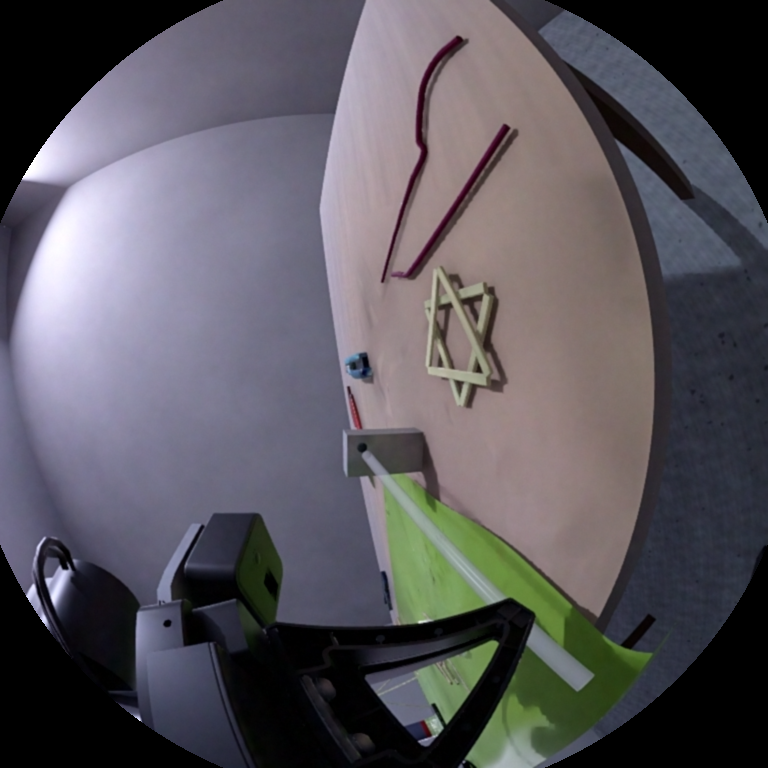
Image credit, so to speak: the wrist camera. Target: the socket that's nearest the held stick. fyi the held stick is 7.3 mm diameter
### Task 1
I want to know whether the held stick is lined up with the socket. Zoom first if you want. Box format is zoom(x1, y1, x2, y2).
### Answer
zoom(320, 420, 420, 520)
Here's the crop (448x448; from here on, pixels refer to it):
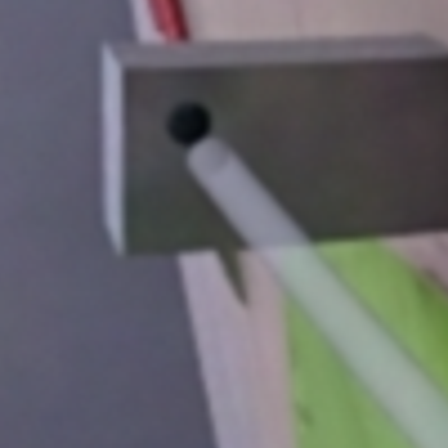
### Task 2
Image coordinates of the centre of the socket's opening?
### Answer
[189, 124]
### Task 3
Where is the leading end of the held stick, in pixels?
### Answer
[209, 158]
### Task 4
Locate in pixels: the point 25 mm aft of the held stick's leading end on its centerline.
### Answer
[263, 223]
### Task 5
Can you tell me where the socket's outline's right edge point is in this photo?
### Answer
[212, 122]
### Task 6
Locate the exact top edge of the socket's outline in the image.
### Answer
[188, 101]
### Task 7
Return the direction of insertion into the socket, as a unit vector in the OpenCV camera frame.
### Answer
[-0.26, -0.04, 0.96]
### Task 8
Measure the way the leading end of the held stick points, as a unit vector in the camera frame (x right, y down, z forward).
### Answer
[-0.38, -0.19, 0.90]
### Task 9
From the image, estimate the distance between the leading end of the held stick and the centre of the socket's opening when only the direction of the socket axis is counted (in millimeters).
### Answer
3.4
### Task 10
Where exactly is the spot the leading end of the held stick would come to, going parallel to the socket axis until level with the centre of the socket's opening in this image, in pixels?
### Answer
[205, 152]
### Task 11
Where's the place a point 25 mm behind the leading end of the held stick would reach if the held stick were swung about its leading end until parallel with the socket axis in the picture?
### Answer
[243, 203]
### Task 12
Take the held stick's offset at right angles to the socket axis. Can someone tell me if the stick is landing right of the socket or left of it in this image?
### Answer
It's landing right of it.
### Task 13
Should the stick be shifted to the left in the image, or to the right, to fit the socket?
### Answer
It should be shifted to the left.
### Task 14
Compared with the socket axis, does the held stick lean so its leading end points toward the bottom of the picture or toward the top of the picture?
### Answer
Up
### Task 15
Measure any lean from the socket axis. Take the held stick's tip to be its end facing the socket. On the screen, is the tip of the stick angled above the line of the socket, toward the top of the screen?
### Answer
Yes
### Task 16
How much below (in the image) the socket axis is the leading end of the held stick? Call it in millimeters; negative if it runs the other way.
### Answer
5.3
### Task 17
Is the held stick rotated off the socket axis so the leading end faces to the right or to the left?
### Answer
Left
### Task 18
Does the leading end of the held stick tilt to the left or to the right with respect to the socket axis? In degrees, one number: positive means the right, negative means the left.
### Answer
-7.4
